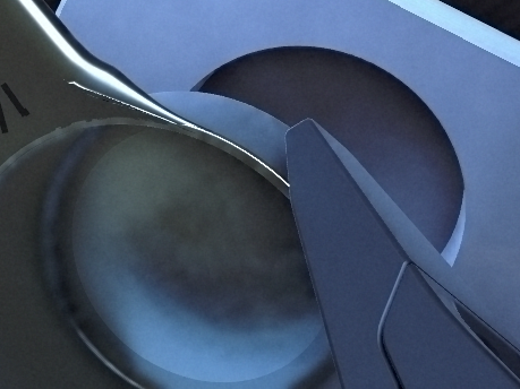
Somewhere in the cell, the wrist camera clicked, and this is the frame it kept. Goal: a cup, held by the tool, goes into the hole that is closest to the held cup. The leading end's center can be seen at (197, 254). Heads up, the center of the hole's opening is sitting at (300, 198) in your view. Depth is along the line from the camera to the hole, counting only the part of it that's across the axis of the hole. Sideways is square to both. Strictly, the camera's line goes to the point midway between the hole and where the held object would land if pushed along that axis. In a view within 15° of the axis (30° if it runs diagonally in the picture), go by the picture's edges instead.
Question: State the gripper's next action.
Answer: Tilt the cup's back end 4° toward the camera, pivoting on its leading end. Move the cup 9.8 mm right and 6.2 mm toward the camera. Then push it straight in.

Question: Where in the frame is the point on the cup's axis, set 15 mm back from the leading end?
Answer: (166, 294)

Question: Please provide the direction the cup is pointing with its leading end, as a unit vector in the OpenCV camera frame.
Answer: [0.39, -0.21, 0.90]

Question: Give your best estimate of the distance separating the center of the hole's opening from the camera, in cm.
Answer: 18.0 cm

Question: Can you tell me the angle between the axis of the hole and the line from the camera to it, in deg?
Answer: 19

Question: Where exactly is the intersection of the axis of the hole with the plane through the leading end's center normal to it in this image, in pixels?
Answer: (270, 257)

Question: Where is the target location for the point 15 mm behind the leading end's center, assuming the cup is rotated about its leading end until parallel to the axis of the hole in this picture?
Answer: (172, 289)

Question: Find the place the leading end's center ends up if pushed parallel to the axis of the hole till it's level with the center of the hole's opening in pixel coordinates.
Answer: (239, 197)

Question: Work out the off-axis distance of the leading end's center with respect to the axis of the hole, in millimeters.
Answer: 11.6
